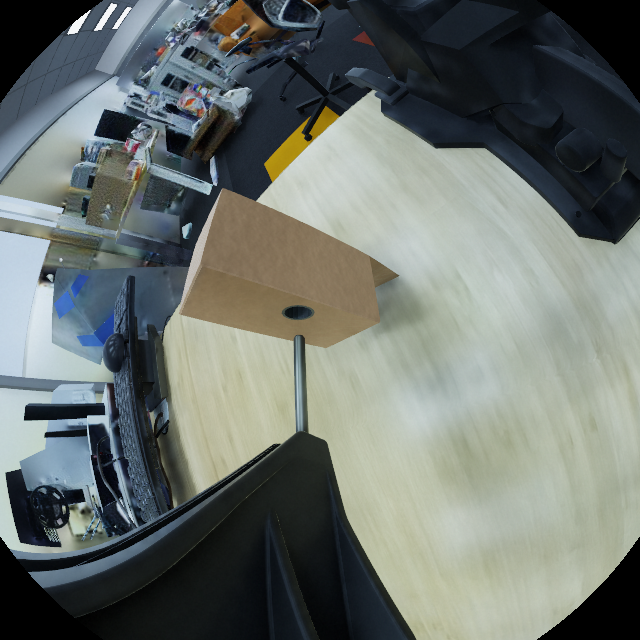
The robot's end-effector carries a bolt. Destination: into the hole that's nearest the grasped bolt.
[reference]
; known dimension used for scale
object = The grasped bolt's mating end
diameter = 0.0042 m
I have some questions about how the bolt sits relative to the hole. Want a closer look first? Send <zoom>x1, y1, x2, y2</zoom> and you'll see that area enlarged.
<zoom>210, 280, 360, 430</zoom>
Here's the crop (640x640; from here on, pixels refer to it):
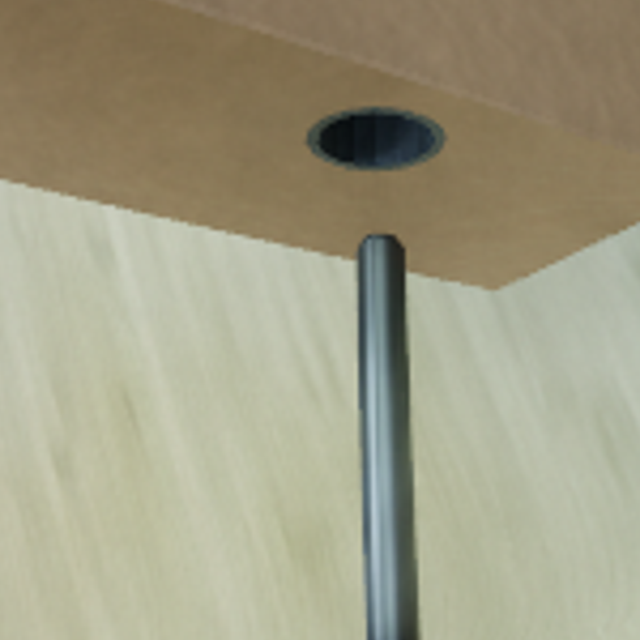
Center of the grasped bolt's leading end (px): [380, 240]
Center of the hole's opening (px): [376, 141]
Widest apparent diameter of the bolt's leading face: 49 px
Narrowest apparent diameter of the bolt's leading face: 19 px
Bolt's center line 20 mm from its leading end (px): [387, 468]
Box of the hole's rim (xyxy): [318, 113, 433, 166]
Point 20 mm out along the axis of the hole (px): [378, 363]
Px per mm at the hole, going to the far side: 5.2
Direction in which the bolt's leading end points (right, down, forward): [-0.05, -0.90, 0.44]
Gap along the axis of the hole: 8 mm
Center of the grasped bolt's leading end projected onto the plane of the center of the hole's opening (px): [379, 157]
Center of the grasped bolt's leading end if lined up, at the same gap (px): [376, 226]

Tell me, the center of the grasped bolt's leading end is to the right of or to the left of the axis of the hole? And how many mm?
0 mm

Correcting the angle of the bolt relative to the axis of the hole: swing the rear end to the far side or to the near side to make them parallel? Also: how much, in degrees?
1 deg to the far side

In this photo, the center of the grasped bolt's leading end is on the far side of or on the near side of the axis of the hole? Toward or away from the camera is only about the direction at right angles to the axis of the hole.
Far side

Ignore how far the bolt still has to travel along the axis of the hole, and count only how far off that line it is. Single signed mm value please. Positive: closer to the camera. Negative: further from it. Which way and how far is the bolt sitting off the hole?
-3
